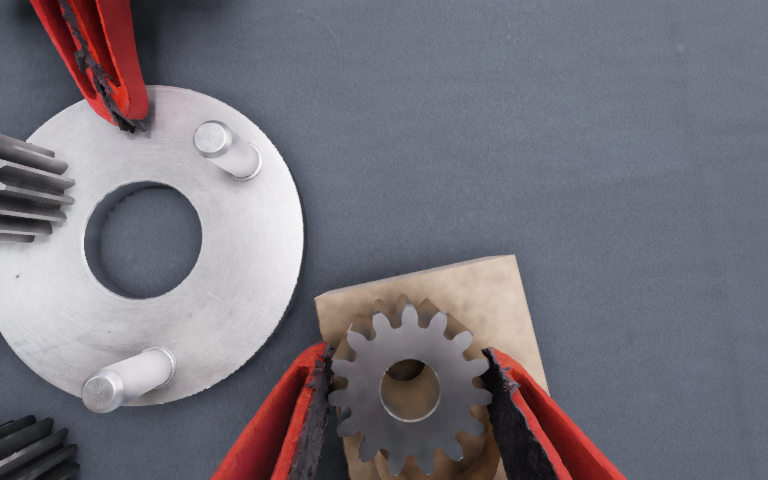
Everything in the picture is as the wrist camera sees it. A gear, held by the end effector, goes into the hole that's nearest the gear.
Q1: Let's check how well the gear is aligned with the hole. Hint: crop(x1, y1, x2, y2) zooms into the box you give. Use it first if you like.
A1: crop(240, 110, 610, 480)
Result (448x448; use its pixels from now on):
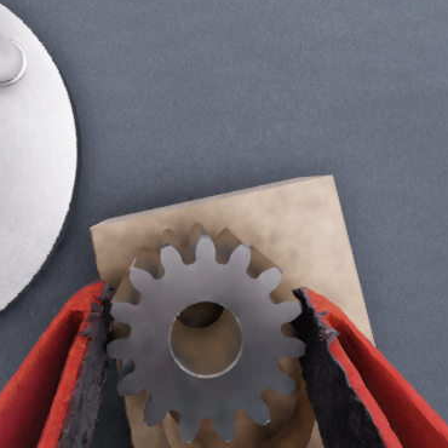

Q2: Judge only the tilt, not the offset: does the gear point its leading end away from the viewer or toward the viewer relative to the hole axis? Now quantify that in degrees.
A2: 1.2° toward

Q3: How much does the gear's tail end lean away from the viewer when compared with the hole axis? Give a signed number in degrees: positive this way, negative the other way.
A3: 1.2

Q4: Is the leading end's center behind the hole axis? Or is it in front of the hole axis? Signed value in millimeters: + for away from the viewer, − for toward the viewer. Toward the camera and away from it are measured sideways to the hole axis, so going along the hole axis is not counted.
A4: -30.5
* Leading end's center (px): (197, 299)
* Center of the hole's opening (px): (238, 402)
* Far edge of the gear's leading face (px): (218, 376)
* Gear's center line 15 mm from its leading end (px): (202, 320)
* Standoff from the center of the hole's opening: 2.8 mm
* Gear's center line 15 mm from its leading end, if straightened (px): (201, 319)
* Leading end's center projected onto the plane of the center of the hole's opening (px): (197, 296)
